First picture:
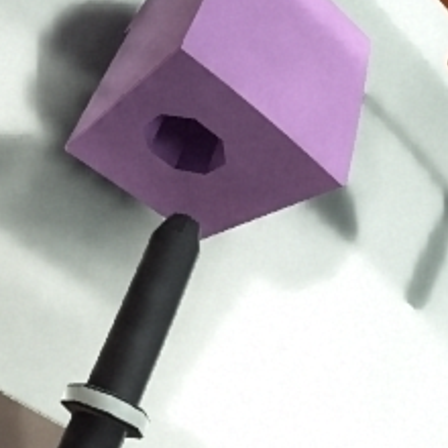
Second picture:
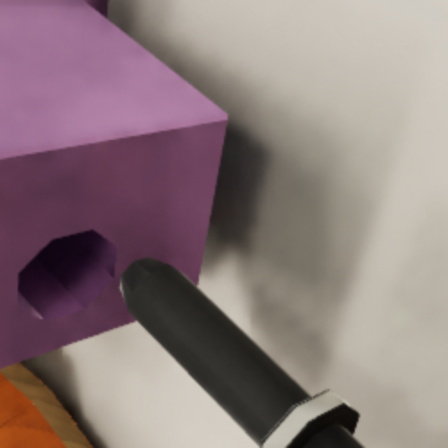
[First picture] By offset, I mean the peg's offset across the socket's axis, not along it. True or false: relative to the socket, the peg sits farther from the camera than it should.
True
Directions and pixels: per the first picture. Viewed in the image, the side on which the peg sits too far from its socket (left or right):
Right
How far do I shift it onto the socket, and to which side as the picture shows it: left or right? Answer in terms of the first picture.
4.3 mm to the left
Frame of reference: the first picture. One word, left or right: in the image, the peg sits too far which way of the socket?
right
